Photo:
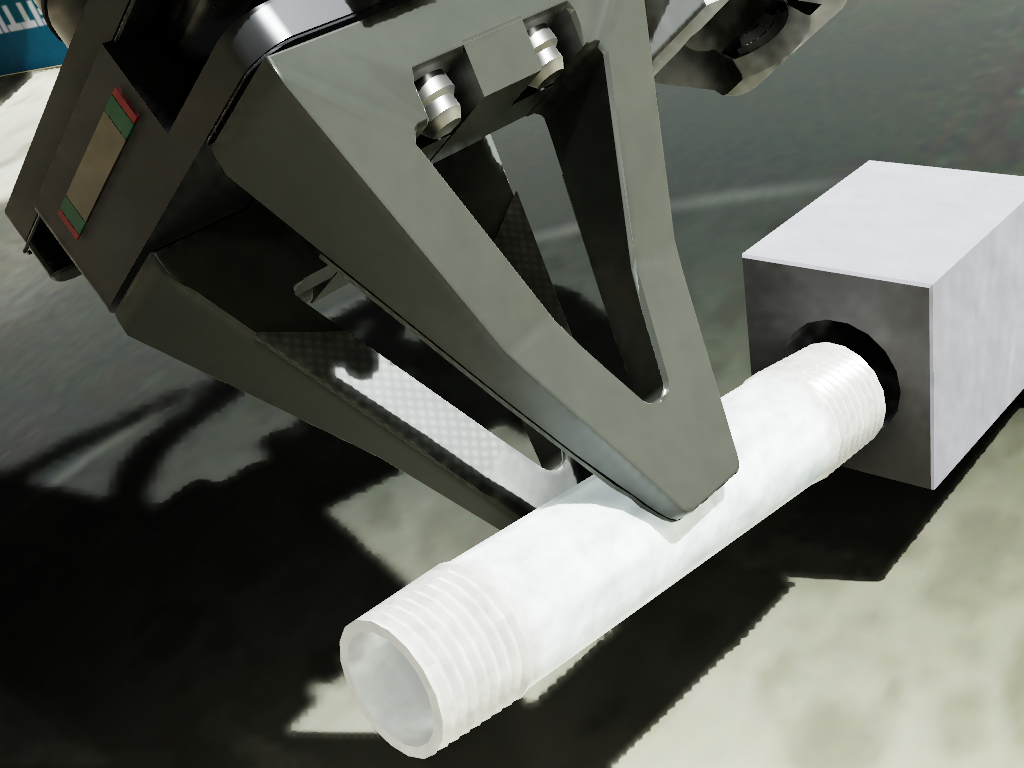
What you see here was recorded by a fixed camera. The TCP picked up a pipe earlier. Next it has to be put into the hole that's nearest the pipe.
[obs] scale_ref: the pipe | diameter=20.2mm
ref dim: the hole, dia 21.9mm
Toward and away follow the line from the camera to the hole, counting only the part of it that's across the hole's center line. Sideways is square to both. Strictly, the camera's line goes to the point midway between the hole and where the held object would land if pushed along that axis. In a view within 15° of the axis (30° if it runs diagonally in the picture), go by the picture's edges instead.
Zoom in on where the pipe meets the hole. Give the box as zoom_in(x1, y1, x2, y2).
zoom_in(514, 258, 1024, 768)
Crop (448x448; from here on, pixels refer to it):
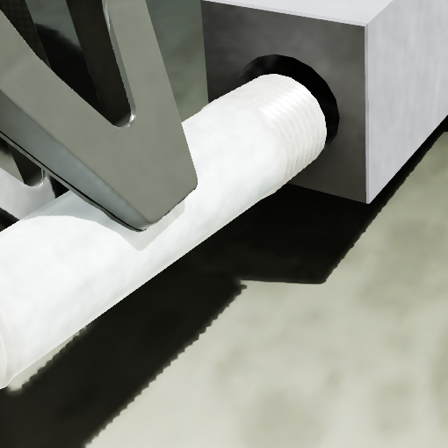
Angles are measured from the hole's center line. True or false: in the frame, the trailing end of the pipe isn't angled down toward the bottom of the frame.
True
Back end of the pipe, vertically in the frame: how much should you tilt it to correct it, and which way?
6°, down
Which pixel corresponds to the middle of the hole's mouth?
(286, 106)
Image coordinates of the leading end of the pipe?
(282, 120)
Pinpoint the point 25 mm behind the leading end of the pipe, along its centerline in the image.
(204, 171)
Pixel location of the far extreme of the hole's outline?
(254, 135)
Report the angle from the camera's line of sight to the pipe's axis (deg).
40
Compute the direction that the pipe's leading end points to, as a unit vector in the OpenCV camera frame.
[0.70, -0.36, 0.62]
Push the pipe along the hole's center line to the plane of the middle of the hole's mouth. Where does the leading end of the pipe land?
(289, 114)
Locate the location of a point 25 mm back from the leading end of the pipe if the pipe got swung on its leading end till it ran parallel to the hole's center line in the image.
(214, 184)
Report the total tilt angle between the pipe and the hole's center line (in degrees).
6
